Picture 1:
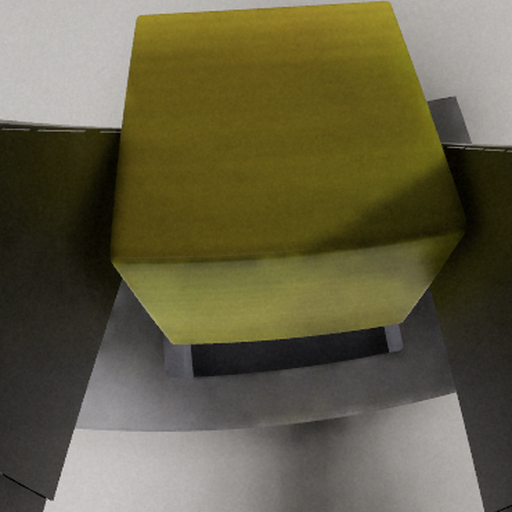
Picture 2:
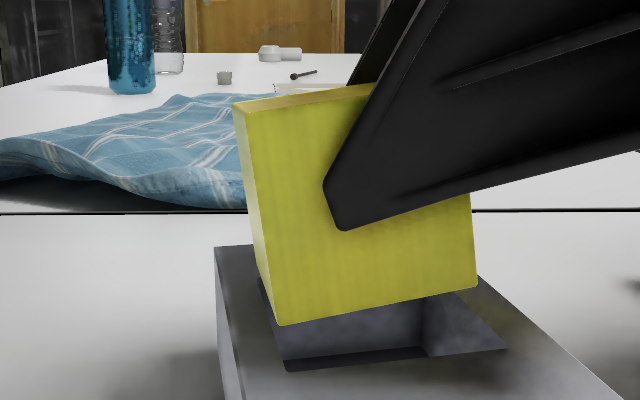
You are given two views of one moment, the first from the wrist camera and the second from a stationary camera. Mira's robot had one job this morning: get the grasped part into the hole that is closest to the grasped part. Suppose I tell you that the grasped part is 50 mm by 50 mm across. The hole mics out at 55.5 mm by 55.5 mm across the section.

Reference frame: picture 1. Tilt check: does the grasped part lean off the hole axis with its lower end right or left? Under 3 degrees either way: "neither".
Left
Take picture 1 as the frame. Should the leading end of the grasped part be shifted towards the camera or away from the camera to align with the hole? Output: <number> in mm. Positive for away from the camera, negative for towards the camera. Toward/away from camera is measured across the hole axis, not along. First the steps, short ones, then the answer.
Picture 1: lower end at [277, 237], hole at [269, 260]
Picture 2: lower end at [355, 275], hole at [368, 308]
Let g be the gap along the axis, d the offset away from picture 1's camera, and s the offset to the right in picture 1
s ≈ 3.6 mm
In picture 1 it looks 4.5 mm out along the axis: 0.26 g + 0.96 d - 0.05 s = 4.5
In picture 2 it looks 8.9 mm out along the axis: 0.9 g - 0.21 d + 0.38 s = 8.9
Solving: g = 8.9 mm, d = 2.5 mm
Answer: -2.5
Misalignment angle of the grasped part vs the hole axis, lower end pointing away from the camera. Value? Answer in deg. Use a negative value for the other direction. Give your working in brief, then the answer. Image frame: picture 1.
If it were straight, the grasped part would be seen about 17° from end-on
It's seen about 24° from end-on
Its upper end leans 24 - 17 = 7° away from the camera, so its lower end points towards the camera
Answer: -7
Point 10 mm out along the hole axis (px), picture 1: [265, 250]
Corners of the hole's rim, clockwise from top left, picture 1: [157, 173], [359, 146], [404, 349], [165, 378]
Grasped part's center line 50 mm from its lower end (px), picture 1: [276, 108]
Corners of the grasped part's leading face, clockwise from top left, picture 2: [256, 266], [411, 237], [479, 287], [278, 328]
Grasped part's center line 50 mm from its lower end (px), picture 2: [332, 93]
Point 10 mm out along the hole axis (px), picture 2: [369, 275]
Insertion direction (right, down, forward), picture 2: [-0.01, 0.96, 0.28]
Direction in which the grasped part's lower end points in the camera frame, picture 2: [0.13, 0.97, 0.22]
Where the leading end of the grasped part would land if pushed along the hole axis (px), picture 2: [354, 305]
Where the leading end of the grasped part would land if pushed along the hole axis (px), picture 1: [280, 247]
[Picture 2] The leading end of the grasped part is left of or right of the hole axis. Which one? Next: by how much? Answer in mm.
Left, 3.8 mm
